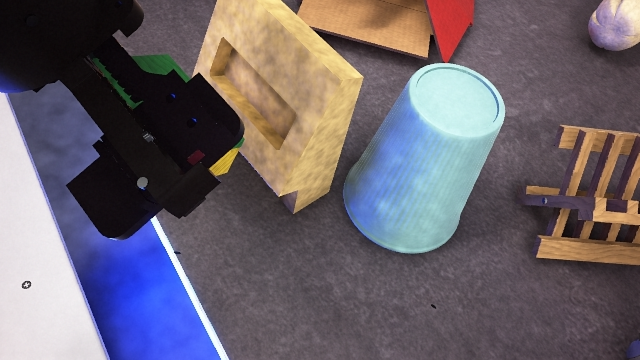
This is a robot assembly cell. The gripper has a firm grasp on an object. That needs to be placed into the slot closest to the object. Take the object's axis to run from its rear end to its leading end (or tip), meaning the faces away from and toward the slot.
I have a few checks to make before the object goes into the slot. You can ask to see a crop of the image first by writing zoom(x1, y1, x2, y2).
zoom(110, 0, 330, 220)
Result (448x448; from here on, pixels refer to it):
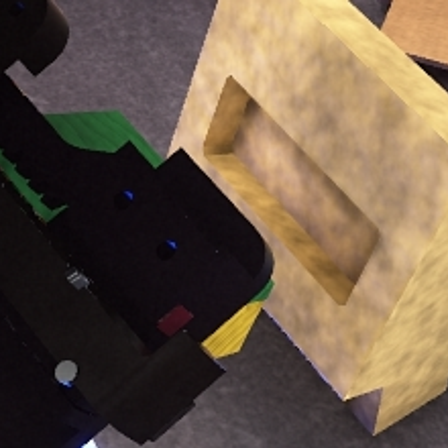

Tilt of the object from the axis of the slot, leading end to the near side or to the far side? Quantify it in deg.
far side, 4°

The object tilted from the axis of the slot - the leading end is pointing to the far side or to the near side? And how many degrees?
far side, 4°

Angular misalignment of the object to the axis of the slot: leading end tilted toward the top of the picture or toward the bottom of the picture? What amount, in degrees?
up, 1°

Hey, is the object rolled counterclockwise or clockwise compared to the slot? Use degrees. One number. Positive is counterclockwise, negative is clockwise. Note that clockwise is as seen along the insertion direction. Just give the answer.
-2

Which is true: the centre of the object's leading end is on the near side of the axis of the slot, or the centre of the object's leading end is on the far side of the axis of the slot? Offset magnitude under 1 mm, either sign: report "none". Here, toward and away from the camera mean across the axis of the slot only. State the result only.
far side

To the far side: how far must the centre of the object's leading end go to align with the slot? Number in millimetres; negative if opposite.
-6
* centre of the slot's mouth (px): [284, 189]
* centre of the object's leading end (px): [180, 228]
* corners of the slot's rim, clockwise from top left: [228, 72], [382, 232], [342, 310], [200, 152]
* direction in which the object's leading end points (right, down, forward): [0.60, -0.24, 0.77]
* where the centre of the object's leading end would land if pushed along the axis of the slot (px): [274, 214]
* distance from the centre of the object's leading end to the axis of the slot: 9 mm
